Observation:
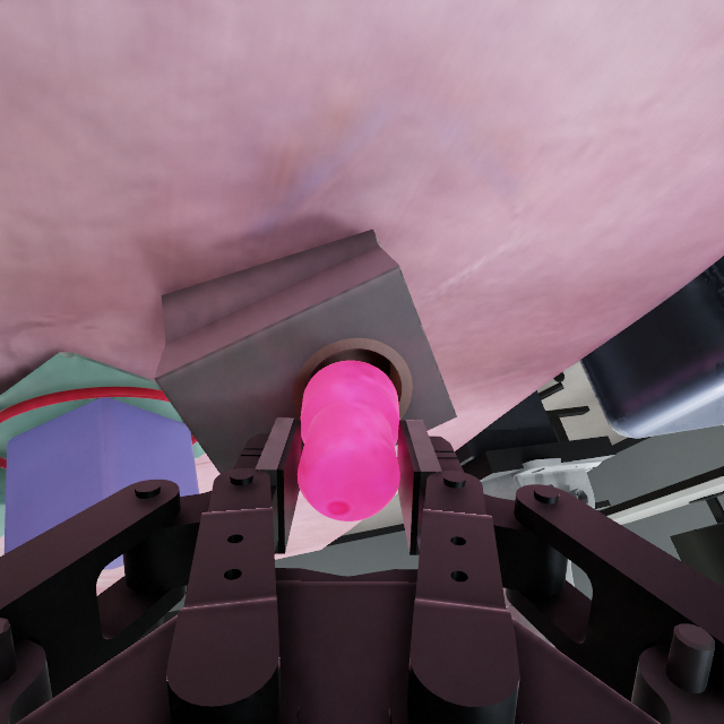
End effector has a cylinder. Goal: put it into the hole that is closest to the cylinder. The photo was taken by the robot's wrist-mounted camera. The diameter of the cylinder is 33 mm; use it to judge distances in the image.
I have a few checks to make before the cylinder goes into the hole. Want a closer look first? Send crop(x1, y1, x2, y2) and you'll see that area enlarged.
crop(250, 290, 450, 490)
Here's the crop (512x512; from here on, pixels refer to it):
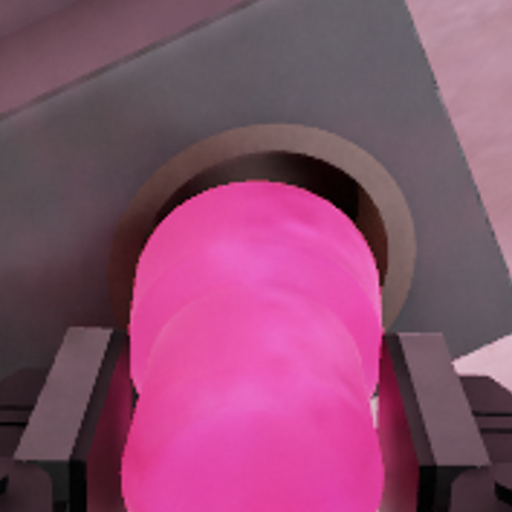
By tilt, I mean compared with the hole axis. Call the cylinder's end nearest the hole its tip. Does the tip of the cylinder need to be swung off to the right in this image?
No.
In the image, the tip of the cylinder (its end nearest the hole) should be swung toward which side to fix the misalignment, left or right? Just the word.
left
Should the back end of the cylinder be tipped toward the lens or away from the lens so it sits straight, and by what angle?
Away from the lens, 4°
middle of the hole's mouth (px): (264, 268)
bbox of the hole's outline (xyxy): [137, 151, 388, 377]
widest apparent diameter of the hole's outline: 256 px
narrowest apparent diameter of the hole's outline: 221 px
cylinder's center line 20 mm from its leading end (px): (255, 363)
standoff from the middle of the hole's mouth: 4 mm
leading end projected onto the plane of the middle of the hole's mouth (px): (252, 271)
